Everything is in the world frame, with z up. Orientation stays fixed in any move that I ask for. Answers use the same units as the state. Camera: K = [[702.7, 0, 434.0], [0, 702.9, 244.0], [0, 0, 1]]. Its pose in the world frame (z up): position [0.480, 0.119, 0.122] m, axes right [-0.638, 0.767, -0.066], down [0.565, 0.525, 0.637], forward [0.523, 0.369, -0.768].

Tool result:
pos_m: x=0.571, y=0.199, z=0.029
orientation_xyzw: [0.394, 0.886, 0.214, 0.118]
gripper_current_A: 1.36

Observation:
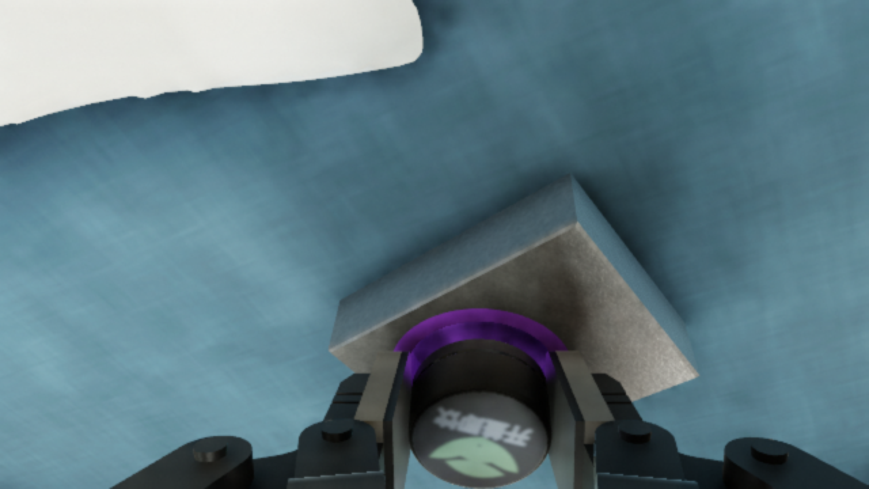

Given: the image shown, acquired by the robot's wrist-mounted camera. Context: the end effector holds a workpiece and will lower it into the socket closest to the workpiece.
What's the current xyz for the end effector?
x=0.571, y=0.199, z=0.029
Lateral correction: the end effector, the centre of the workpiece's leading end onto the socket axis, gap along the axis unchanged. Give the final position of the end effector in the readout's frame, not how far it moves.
x=0.571, y=0.199, z=0.029
